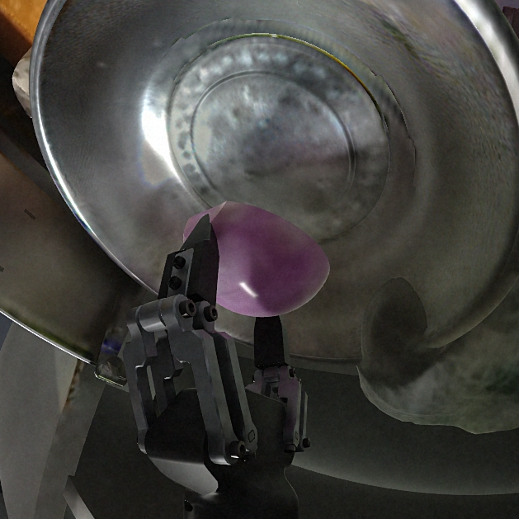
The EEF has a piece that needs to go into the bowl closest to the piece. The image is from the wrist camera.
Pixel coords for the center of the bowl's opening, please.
[211, 205]
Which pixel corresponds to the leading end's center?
[254, 251]
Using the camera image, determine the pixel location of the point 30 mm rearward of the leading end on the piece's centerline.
[232, 292]
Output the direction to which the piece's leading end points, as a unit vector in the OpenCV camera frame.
[0.42, -0.82, 0.39]
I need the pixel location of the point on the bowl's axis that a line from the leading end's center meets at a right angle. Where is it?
[203, 220]
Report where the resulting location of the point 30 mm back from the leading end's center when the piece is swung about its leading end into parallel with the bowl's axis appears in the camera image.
[238, 293]
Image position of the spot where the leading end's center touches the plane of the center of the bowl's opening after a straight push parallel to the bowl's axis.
[260, 235]
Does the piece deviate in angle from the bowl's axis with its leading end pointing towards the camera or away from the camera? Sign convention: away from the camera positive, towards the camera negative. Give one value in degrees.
-6
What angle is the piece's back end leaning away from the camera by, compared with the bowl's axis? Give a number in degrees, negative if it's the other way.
6
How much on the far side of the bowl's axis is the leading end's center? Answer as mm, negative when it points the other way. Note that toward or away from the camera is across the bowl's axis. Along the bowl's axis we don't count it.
8
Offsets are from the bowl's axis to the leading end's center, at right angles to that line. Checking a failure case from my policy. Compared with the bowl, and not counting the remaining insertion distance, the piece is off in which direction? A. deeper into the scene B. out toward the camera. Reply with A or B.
A
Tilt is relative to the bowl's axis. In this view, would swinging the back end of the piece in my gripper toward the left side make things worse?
Yes
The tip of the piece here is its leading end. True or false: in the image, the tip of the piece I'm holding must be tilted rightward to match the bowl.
False
